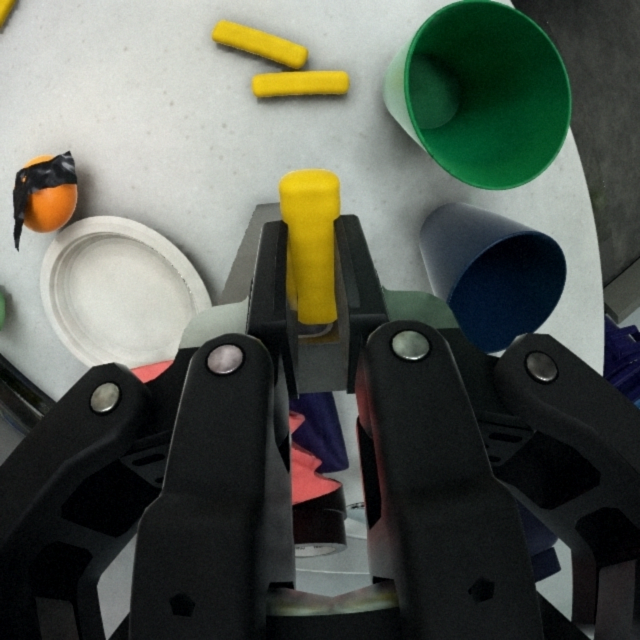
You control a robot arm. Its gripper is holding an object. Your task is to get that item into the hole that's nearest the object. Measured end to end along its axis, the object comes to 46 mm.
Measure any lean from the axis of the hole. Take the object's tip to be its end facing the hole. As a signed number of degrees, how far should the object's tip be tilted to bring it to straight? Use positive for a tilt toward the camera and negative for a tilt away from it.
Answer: +7.8°
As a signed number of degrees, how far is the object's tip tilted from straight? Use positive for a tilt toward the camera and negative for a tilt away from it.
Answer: -7.8°
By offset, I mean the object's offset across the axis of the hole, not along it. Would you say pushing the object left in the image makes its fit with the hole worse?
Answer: No
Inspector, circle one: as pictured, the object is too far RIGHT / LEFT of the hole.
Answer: Right
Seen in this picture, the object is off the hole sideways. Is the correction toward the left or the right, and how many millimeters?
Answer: Toward the left, 5 mm
